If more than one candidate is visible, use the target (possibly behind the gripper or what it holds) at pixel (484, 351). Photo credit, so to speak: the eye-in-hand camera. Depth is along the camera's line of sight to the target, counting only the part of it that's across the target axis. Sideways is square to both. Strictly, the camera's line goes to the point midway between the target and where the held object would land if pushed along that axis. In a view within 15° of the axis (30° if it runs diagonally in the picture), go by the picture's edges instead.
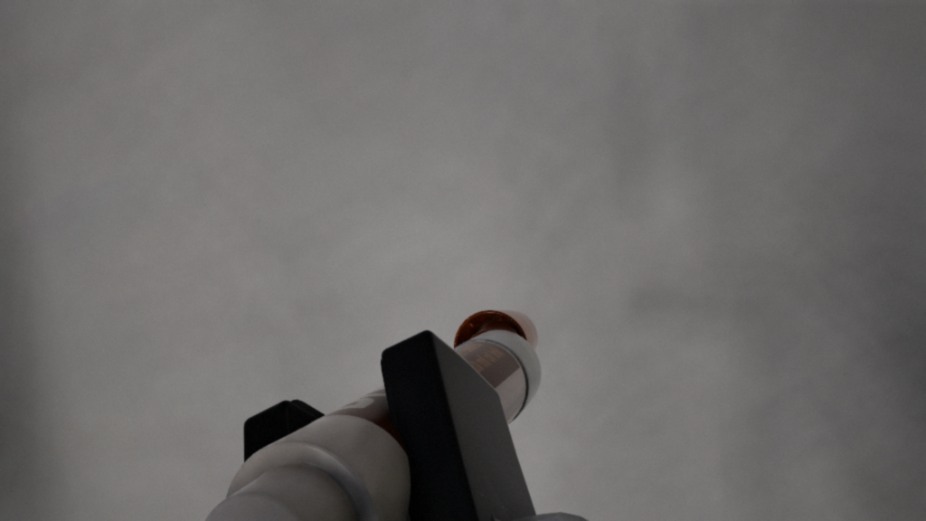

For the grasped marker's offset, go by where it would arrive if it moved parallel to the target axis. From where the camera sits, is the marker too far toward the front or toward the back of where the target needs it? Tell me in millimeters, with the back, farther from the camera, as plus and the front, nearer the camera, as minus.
-3.5 mm

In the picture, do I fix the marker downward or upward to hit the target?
Fix it upward in the picture.

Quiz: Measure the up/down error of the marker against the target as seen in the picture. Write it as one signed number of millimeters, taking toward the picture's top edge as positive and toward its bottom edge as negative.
-5.5 mm
